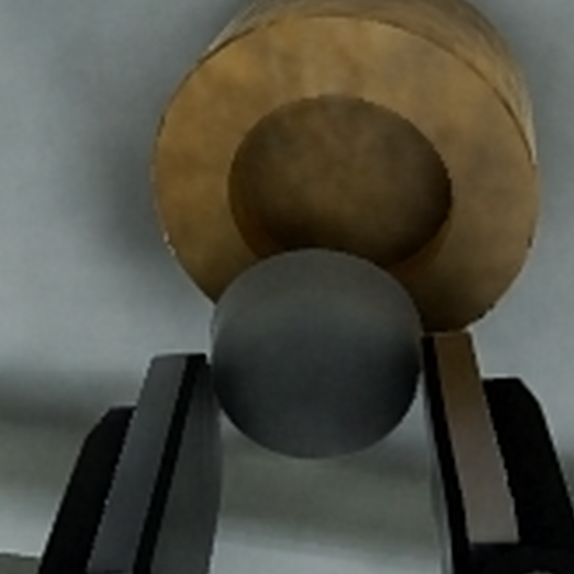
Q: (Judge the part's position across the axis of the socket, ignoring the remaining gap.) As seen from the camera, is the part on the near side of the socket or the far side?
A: far
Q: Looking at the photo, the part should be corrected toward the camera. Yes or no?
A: Yes
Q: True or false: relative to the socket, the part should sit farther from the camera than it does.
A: False
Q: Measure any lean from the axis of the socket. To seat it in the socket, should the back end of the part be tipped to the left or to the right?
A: left
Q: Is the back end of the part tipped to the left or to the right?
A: right
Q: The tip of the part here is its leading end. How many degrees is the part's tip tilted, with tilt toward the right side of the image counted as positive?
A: -7.8°
